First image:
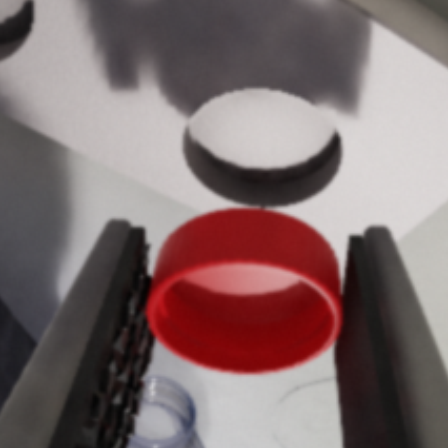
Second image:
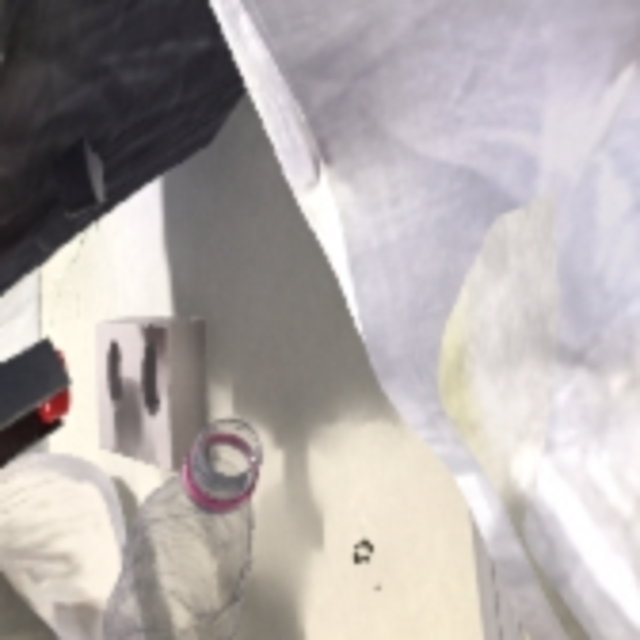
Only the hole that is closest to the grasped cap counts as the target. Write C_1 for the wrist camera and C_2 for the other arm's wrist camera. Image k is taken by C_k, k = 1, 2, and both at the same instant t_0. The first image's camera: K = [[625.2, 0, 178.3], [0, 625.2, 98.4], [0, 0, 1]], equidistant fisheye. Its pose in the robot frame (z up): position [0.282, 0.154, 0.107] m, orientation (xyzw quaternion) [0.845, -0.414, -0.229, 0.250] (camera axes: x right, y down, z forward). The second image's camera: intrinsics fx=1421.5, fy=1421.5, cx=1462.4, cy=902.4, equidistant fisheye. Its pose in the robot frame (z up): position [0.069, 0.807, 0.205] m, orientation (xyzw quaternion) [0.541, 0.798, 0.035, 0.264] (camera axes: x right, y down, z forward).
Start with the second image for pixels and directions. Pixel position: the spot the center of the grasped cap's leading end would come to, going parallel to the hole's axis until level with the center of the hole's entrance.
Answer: [114, 370]
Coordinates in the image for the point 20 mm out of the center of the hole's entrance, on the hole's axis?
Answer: [76, 382]
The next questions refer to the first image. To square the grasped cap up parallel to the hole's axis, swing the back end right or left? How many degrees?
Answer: 3° left
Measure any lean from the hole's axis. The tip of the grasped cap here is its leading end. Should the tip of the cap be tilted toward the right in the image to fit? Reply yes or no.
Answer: yes
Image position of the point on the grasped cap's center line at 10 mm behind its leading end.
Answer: [244, 317]
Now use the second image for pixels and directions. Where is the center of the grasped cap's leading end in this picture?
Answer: [63, 381]
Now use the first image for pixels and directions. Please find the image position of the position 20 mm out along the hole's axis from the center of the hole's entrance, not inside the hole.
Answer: [251, 232]
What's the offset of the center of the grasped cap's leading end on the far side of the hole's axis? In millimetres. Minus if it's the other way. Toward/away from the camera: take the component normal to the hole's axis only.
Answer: 2.1
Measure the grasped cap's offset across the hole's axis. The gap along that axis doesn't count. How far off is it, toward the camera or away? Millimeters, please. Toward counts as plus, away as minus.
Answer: -2.1 mm
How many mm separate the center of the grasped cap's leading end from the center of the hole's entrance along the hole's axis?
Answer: 26.4 mm
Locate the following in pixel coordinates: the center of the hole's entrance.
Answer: [261, 153]
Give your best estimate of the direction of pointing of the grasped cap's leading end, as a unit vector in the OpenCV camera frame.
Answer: [0.13, -0.55, 0.83]
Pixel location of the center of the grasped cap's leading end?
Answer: [247, 269]
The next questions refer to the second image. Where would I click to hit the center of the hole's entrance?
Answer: [115, 374]
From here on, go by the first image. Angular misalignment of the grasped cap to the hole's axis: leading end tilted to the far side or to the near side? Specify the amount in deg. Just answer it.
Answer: 5° to the far side
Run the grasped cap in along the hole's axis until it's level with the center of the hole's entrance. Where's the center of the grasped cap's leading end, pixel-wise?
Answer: [261, 161]
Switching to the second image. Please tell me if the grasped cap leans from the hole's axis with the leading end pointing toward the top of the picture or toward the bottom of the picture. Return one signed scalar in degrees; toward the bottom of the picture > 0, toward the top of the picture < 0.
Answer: -6
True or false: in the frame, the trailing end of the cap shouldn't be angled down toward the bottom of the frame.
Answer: True
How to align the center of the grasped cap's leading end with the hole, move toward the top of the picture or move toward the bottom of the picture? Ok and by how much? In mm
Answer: 1.8 mm down
